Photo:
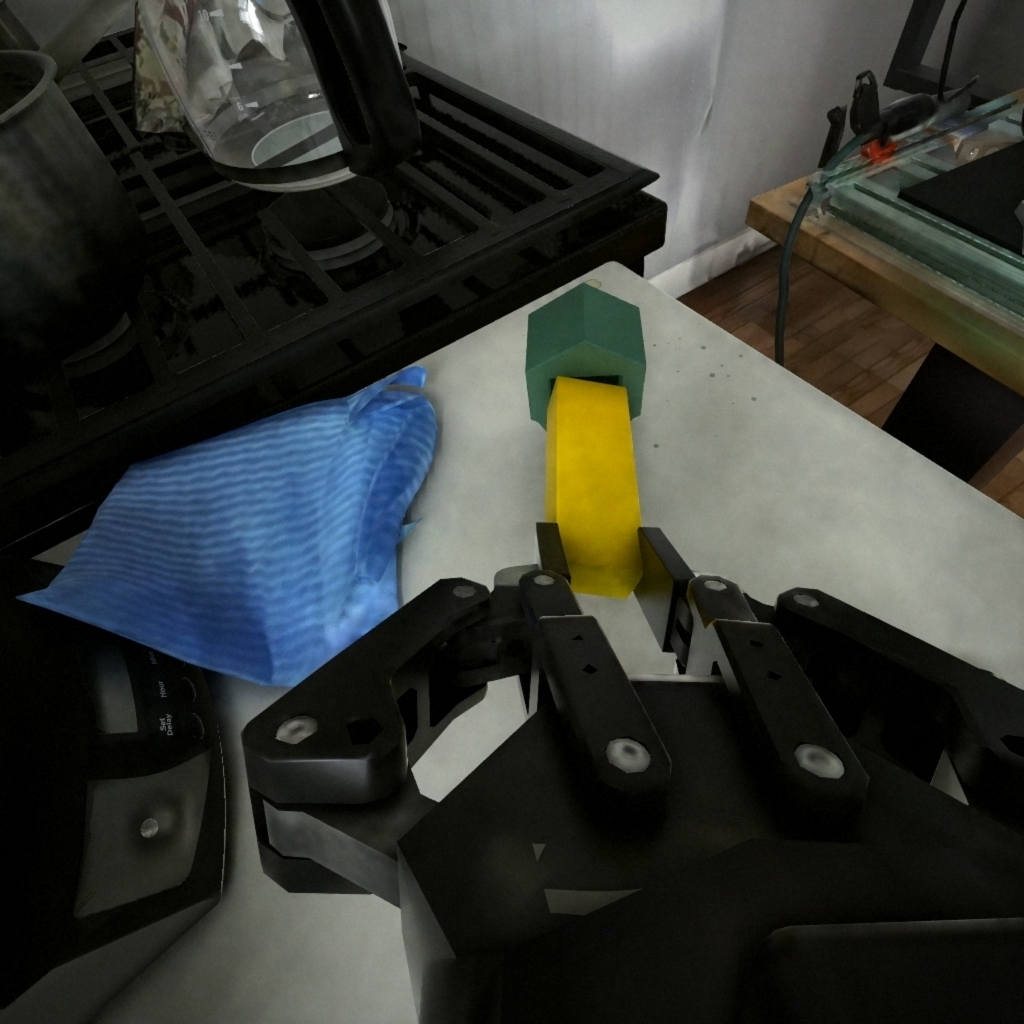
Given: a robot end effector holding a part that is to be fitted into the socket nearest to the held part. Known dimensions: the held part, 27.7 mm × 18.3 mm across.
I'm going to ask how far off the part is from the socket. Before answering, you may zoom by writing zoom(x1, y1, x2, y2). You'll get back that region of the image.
zoom(430, 310, 810, 690)
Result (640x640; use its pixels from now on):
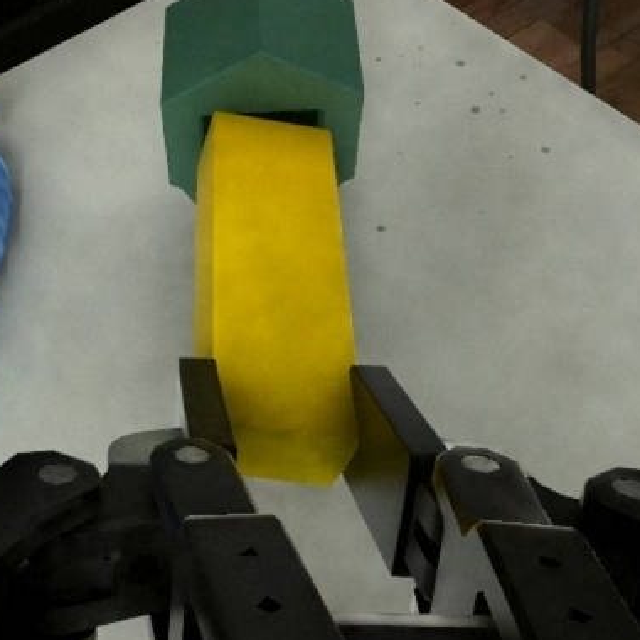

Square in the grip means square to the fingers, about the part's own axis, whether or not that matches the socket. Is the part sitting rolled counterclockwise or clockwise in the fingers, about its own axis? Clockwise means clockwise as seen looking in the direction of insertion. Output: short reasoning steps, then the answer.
Across its leading end, its midline runs from (204, 139) to (319, 157)
Square in the fingers, that would run from (203, 144) to (321, 152)
So it's rolled about 7° clockwise
Final answer: Clockwise

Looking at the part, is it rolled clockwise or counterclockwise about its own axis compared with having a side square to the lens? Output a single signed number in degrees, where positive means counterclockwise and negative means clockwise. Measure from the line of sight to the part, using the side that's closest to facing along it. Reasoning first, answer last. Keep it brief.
Across its leading end, its midline runs from (204, 139) to (319, 157)
Square to the camera, that would run from (203, 152) to (322, 144)
So it's rolled about 17° clockwise
Final answer: -17

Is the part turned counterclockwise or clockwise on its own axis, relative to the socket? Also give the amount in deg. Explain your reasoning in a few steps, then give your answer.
Across its leading end, its midline runs from (204, 139) to (319, 157)
Matched to the socket, that would run from (203, 151) to (322, 145)
So it's rolled about 16° clockwise
Final answer: 16° clockwise

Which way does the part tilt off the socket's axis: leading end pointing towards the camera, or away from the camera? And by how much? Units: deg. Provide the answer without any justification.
3° away

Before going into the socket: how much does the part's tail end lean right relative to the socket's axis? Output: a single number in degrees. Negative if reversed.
0

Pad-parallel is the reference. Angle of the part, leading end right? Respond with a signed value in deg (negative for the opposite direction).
3

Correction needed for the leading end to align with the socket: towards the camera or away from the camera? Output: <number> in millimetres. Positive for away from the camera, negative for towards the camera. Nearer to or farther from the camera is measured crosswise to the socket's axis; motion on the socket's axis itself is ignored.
0.3
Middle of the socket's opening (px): (261, 143)
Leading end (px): (262, 148)
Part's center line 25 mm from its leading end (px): (265, 225)
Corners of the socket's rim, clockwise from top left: (198, 115), (325, 109), (320, 169), (202, 174)
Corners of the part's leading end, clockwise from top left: (213, 108), (331, 128), (307, 185), (196, 167)
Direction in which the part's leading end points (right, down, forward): [0.05, -0.80, 0.60]
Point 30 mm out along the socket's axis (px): (264, 240)
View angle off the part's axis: 42°
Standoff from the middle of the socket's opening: 2.0 mm
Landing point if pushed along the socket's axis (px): (262, 142)
